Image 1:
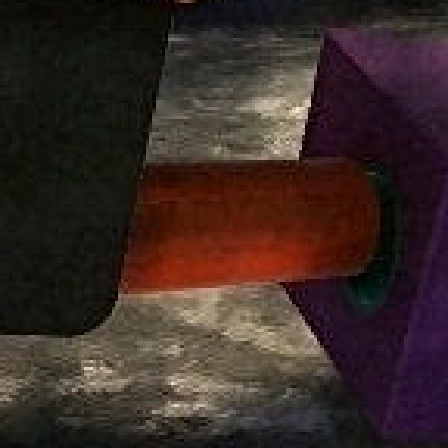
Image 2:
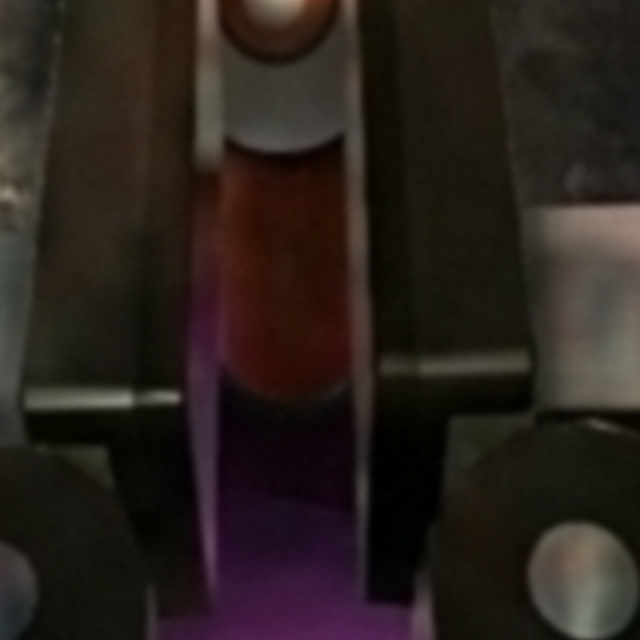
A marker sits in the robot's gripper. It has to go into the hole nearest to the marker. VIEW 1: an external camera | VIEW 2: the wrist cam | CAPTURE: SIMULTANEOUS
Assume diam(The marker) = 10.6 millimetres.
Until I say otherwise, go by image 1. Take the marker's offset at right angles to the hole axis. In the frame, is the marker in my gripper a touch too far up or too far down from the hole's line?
up
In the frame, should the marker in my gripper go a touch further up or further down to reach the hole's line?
down
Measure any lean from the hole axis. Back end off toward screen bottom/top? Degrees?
Toward screen bottom, 6°
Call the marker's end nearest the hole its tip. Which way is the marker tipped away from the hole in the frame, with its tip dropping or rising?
rising
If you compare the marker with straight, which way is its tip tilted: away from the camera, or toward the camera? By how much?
Away from the camera, 9 degrees
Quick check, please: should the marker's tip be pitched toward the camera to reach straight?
Yes
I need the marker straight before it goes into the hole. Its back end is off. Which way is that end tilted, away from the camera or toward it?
Toward the camera.
